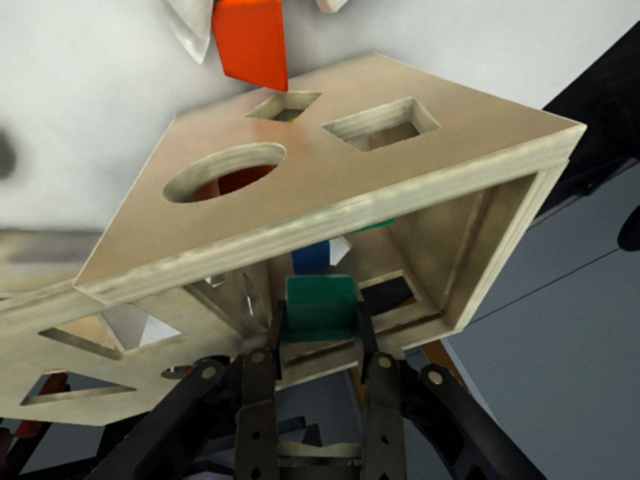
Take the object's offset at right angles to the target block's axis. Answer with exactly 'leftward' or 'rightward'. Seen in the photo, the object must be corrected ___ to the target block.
rightward

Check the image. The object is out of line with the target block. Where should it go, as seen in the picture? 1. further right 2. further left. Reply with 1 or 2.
1

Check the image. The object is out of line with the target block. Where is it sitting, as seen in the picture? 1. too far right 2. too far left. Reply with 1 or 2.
2

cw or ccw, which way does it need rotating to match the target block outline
ccw

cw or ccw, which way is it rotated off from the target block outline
cw

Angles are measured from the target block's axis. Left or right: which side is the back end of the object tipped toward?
Left

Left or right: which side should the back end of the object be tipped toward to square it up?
Right

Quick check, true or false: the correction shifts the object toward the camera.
False

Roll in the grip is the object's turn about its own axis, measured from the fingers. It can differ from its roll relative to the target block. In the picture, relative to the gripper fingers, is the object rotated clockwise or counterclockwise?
It's rotated clockwise.

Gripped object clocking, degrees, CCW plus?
-7°
